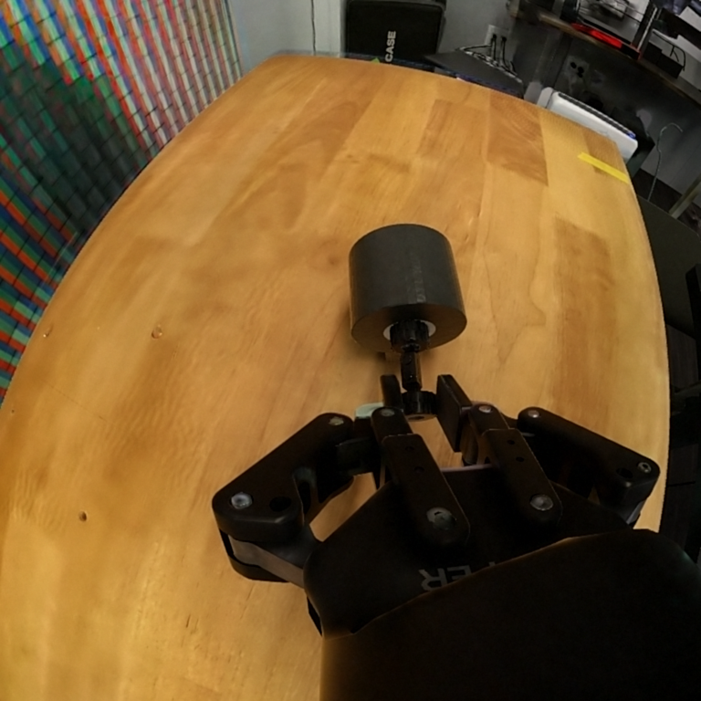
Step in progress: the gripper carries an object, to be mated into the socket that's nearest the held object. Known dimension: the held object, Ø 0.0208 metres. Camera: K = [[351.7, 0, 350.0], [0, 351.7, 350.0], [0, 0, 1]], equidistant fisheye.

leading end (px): (408, 328)
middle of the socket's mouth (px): (409, 331)
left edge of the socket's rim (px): (388, 334)
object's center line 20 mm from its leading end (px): (411, 363)
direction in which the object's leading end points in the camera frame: [-0.02, -0.92, 0.40]
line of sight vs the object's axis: 64°
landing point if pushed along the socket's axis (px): (408, 325)
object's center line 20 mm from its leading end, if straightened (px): (412, 363)

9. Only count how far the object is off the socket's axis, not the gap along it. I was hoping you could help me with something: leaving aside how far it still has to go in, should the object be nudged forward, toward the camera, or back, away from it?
back

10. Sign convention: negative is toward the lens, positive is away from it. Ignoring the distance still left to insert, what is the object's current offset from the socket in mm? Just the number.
-9

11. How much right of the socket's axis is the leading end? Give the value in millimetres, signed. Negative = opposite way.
0
